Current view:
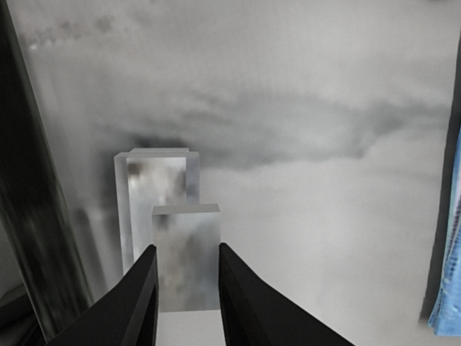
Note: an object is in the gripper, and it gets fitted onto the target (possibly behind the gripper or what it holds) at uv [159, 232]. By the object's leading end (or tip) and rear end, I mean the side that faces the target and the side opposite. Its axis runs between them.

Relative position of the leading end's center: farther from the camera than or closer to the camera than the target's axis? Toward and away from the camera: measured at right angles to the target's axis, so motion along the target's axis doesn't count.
closer
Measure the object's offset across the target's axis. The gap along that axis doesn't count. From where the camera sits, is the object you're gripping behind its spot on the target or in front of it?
In front
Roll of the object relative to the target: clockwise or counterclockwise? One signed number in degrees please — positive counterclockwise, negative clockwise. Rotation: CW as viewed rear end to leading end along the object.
1
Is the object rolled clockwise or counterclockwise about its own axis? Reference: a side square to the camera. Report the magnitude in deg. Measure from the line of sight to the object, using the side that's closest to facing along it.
clockwise, 1°
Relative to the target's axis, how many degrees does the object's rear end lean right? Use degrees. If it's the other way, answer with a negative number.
1
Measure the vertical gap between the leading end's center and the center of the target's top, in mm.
34.2 mm
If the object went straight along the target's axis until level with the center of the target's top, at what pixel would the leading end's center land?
(186, 223)
